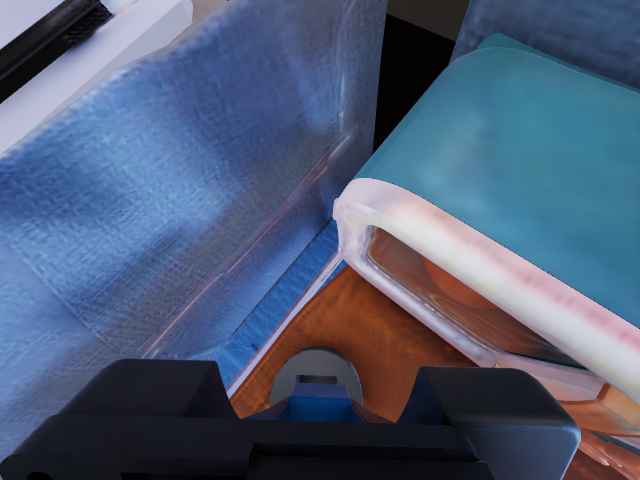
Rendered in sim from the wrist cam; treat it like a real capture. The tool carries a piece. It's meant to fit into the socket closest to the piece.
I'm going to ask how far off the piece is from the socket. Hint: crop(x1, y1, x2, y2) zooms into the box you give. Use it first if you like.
crop(280, 330, 410, 460)
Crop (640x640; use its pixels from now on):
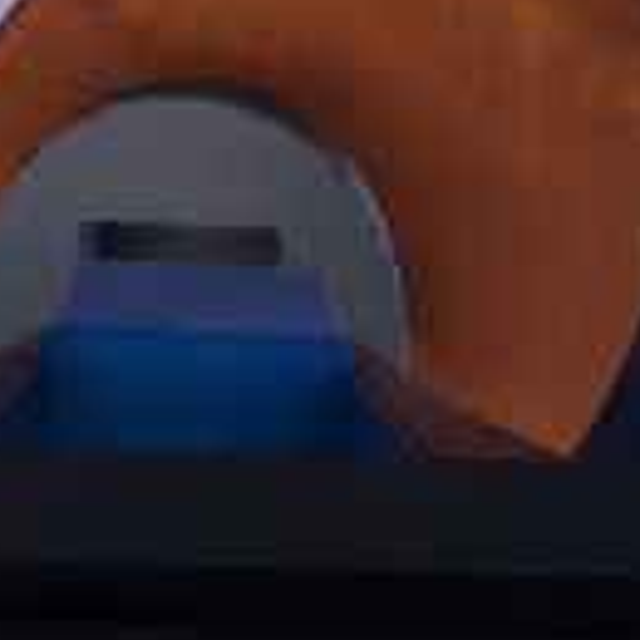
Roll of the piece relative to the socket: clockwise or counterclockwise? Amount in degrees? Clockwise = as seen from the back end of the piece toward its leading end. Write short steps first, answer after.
Across its leading end, its midline runs from x=66, y=402 to x=323, y=417
Matched to the socket, that would run from x=66, y=407 to x=323, y=412
So it's rolled about 2° clockwise
Final answer: clockwise, 2°
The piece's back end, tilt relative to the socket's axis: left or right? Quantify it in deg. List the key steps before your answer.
Leading end at x=194, y=409
10 mm back along its center line: x=193, y=440
If it were straight, that would be at x=186, y=442
The difference has a component of 7.5 px right
At about 9.53 px/mm, that's 7.5 / 9.53 = 0.8 mm
Its back end leans asin(0.8 / 10) = 5° that way, so its leading end points left
Final answer: right, 5°
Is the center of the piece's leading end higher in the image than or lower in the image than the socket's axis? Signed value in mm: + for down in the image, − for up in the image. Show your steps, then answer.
Leading end at x=194, y=409, socket at x=176, y=341
Gap along the axis ≈ 42.4 mm
Pushed straight in, it lands at x=220, y=307
Its miss has a component of 34.9 px up in the image
Scale that way ≈ 7.88 px/mm
Offset = 34.9 / 7.88 = 4.4 mm
Final answer: -4.4
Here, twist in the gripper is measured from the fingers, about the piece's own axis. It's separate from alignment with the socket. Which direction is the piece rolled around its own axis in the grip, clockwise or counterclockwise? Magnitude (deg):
clockwise, 1°
